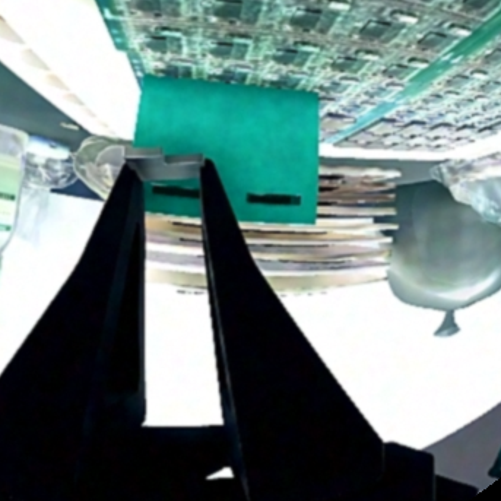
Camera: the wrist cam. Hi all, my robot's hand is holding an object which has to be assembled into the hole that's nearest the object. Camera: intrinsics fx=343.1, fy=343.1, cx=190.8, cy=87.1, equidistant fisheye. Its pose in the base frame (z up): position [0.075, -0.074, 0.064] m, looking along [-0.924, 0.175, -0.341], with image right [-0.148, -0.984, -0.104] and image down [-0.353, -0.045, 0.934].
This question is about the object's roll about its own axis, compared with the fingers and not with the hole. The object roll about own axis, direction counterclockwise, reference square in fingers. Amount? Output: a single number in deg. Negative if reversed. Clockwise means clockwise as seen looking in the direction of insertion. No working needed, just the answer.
+1
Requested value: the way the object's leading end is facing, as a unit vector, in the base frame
[-0.98, 0.11, 0.18]
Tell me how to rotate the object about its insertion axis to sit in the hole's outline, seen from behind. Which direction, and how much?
Clockwise, 9 degrees
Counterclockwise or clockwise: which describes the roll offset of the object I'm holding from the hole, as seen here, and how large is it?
Counterclockwise, 9°.
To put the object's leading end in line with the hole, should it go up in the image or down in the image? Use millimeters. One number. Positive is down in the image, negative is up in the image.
+3.2
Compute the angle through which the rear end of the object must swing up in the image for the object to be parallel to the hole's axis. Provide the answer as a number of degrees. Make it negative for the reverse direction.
-11
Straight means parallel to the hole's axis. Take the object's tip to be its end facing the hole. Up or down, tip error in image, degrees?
Down 11°
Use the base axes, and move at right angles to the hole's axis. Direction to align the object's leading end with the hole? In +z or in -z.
+z
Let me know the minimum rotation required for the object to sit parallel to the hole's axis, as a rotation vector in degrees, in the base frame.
[-2, -10, -3]
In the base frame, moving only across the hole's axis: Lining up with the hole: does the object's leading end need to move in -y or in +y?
-y
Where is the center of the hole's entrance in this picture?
(177, 191)
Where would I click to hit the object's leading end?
(170, 176)
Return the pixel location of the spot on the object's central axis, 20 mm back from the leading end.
(163, 151)
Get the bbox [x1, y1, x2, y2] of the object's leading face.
[137, 170, 203, 181]
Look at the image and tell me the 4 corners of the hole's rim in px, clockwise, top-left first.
(149, 182), (206, 189), (205, 199), (148, 192)
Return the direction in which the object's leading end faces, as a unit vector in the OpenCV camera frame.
[0.02, 0.51, 0.86]
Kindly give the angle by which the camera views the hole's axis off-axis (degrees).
3 deg
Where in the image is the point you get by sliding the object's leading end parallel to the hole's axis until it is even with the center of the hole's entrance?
(173, 181)
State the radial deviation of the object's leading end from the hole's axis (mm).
3.5 mm
